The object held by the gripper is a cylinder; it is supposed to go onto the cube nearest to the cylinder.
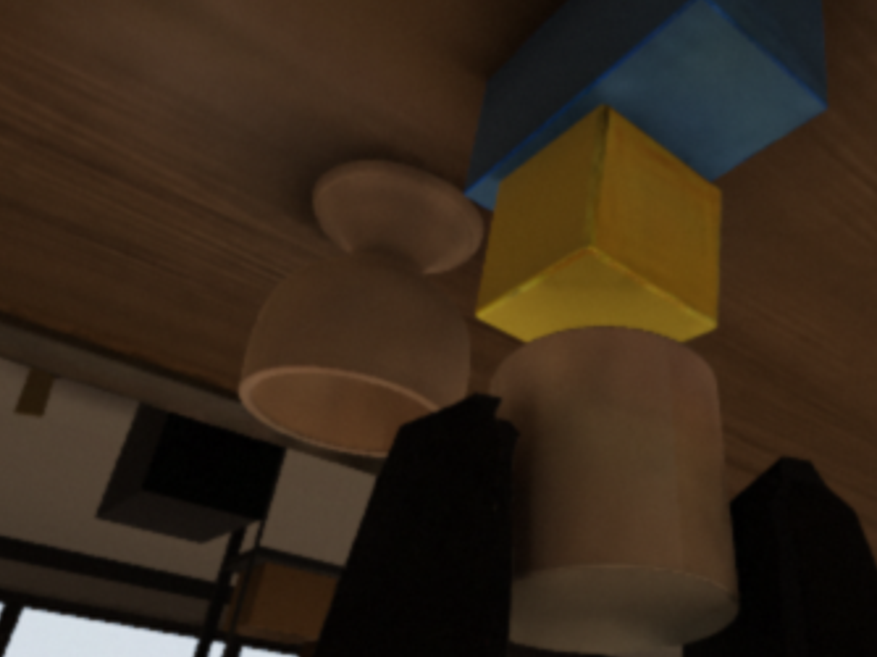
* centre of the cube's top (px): [594, 322]
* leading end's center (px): [603, 393]
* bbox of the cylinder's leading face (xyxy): [490, 324, 715, 448]
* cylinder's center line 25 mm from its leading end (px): [605, 574]
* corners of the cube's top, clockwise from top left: [470, 316], [587, 246], [722, 329], [599, 380]
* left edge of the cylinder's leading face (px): [490, 390]
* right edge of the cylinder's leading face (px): [715, 395]
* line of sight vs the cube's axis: 59°
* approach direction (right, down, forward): [0.09, -0.88, 0.47]
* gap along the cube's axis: 21.0 mm
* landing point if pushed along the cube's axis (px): [615, 263]

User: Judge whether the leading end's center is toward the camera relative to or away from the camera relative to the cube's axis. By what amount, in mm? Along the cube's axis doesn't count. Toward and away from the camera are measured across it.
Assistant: toward, 17.2 mm

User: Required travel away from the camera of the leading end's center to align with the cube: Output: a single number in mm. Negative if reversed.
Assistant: +17.2

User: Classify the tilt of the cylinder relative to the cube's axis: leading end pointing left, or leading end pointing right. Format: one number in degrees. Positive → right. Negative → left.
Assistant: -5

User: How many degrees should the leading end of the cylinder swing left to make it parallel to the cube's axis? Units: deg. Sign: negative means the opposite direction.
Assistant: -5

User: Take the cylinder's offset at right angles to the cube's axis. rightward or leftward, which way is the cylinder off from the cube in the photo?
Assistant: rightward

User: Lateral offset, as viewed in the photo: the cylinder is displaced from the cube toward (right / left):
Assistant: Right

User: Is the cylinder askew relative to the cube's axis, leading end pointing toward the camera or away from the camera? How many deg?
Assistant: away, 7°
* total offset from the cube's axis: 17.4 mm
